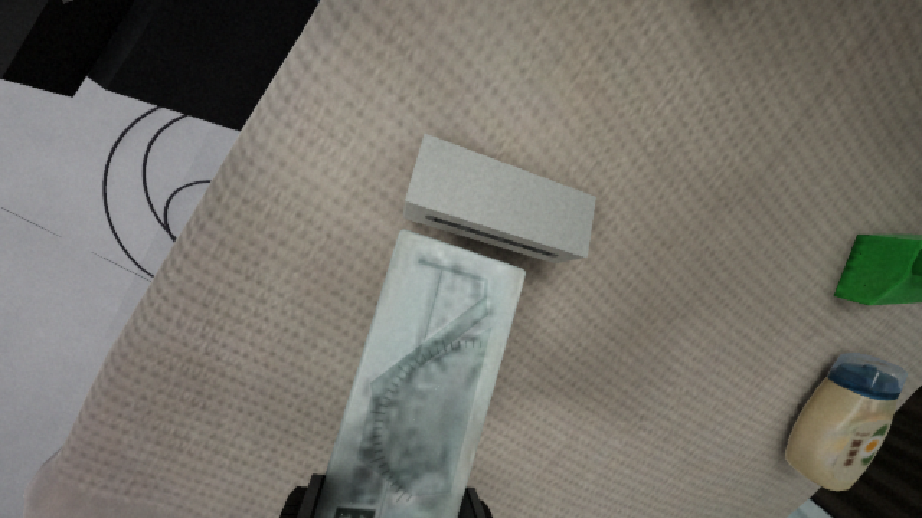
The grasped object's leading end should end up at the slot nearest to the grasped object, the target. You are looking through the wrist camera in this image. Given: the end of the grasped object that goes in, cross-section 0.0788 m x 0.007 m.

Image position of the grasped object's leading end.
[466, 250]
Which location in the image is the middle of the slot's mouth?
[494, 237]
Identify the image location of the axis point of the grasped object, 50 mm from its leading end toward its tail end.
[441, 334]
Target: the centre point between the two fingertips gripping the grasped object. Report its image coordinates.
[393, 494]
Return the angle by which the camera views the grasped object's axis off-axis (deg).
83°
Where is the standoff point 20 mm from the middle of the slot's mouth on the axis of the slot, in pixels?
[488, 268]
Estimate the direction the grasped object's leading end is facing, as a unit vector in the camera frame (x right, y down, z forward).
[0.29, -0.95, 0.08]
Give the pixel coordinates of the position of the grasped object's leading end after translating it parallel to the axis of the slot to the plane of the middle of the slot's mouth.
[472, 227]
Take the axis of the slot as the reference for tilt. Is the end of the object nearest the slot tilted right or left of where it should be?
right
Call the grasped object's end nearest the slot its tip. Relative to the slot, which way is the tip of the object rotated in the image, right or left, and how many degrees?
Right, 4 degrees
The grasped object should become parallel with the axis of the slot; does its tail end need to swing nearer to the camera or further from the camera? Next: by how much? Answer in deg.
nearer, 7°
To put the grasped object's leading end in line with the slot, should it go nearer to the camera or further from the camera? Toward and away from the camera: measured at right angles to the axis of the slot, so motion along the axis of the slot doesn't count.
further
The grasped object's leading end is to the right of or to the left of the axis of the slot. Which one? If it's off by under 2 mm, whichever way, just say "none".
left
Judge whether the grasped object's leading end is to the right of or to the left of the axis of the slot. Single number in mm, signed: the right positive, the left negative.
-14.6
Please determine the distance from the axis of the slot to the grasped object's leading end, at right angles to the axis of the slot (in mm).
18.3 mm
